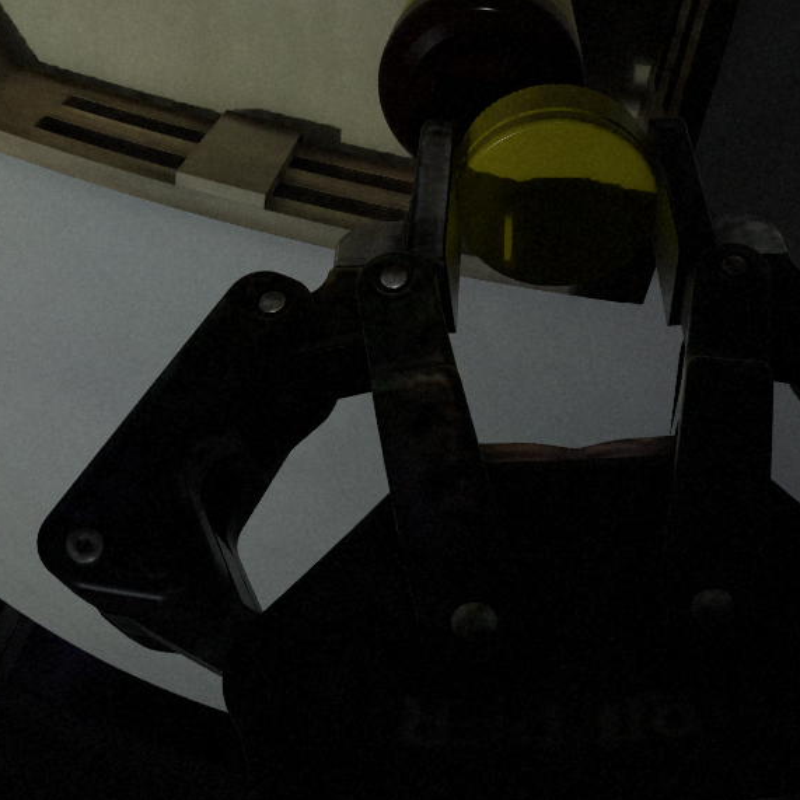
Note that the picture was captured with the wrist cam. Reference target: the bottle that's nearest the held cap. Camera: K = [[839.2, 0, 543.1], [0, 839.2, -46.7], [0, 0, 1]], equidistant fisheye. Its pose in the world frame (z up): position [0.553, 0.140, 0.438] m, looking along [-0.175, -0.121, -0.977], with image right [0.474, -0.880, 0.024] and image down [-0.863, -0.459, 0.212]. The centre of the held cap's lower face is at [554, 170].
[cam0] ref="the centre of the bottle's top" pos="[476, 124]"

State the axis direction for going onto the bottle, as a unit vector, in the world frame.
[0.00, 0.00, -1.00]
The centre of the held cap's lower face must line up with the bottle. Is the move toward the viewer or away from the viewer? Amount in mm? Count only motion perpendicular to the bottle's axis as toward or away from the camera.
Toward, 3.5 mm
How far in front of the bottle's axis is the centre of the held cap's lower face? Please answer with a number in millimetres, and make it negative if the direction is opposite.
-3.5
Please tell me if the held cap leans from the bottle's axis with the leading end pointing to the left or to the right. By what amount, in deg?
0°
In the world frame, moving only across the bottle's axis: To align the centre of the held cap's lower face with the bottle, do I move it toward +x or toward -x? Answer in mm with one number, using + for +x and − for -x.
-4.3
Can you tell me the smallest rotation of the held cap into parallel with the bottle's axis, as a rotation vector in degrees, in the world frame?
[-2, 4, 0]
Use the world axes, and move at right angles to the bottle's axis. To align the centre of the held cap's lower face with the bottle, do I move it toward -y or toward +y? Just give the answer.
+y
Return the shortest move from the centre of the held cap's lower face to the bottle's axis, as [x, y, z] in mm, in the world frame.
[-4.3, 16.4, 0.0]
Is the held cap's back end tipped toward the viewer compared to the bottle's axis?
No
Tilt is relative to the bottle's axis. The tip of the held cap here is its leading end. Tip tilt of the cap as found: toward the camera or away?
As found, the tip is tilted 5° toward the camera.
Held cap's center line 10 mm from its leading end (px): [556, 197]
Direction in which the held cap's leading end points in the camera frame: [-0.02, -0.29, 0.96]
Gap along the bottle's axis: 14.6 mm
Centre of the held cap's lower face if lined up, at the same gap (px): [473, 153]
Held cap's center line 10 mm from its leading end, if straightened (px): [556, 194]
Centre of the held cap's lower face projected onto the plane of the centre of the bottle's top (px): [552, 140]
